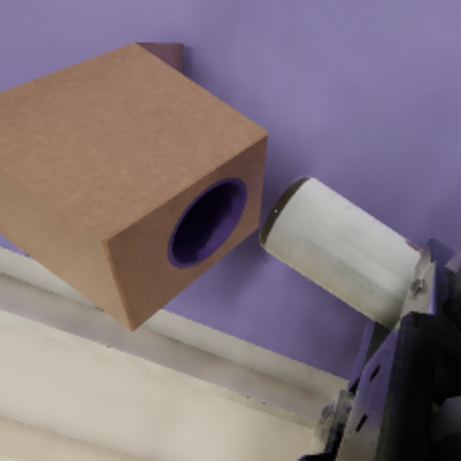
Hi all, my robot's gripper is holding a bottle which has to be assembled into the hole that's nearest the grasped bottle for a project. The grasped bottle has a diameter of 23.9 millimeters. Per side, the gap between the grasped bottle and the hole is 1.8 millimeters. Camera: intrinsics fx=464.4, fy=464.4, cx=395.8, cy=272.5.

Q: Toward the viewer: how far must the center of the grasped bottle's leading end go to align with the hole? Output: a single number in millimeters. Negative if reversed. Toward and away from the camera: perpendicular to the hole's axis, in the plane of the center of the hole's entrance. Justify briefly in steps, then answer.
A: Leading end at [282, 209], hole at [210, 223]
Gap along the axis ≈ 15.7 mm
Pushed straight in, it lands at [236, 178]
Its miss has a component of 6.0 px toward the viewer
Scale that way ≈ 1.7 px/mm
Offset = 6.0 / 1.7 = 3.5 mm
Final answer: -3.5
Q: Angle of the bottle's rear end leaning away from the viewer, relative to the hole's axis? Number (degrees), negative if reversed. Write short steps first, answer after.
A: If it were straight, the bottle would be seen about 69° from end-on
It's seen about 78° from end-on
Its rear end leans 78 - 69 = 9° away from the viewer, so its leading end points toward the viewer
Final answer: +9
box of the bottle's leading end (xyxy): [256, 173, 306, 244]
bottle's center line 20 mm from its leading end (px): [342, 249]
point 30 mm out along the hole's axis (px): [295, 283]
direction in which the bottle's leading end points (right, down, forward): [-0.83, -0.55, -0.06]
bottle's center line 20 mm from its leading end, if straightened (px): [340, 249]
